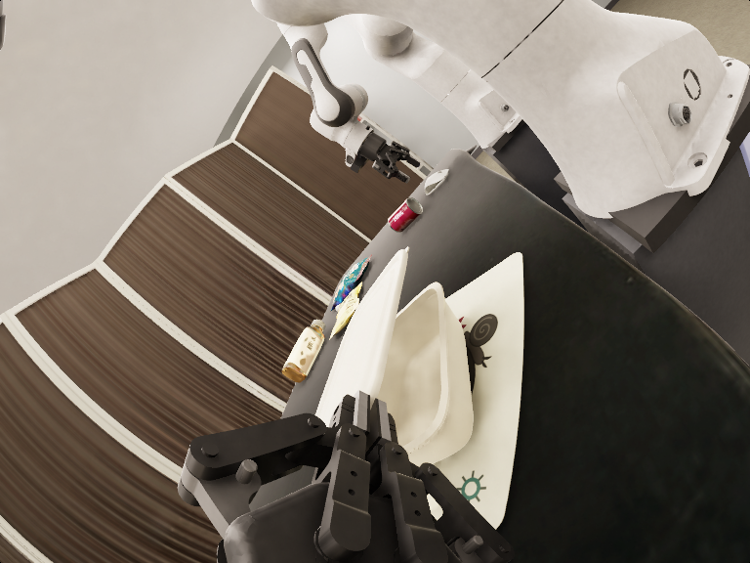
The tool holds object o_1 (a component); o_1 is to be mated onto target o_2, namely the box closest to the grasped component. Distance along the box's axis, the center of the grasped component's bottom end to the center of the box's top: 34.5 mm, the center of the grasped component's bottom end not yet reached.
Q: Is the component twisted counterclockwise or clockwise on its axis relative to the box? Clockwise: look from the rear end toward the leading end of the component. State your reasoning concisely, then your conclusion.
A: Across its leading end, its midline runs from (330, 454) to (381, 282)
Matched to the box, that would run from (338, 448) to (375, 291)
So it's rolled about 8° clockwise
=> clockwise
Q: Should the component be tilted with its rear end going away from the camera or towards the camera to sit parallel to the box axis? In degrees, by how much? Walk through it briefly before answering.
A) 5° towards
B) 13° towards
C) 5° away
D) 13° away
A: If it were straight, the component would be seen about 73° from end-on
It's seen about 78° from end-on
Its rear end leans 78 - 73 = 5° away from the camera, so its leading end points towards the camera
=> A
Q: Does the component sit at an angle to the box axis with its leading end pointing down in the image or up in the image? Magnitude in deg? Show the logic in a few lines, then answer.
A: Leading end at (361, 351)
10 mm back along its center line: (350, 345)
If it were straight, that would be at (351, 344)
The difference has a component of 1.4 px down in the image
At about 1.21 px/mm, that's 1.4 / 1.21 = 1.2 mm
Its rear end leans asin(1.2 / 10) = 7° that way, so its leading end points up in the image
=> 7° up
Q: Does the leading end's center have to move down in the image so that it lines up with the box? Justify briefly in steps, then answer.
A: Leading end at (361, 351), box at (394, 369)
Gap along the axis ≈ 34.5 mm
Pushed straight on, it lands at (393, 371)
Its miss has a component of 2.5 px down in the image
Scale that way ≈ 1.16 px/mm
Offset = 2.5 / 1.16 = 2.2 mm
=> no
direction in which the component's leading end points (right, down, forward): [0.86, 0.48, 0.15]
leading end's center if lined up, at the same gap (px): (362, 348)
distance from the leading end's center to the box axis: 2.1 mm
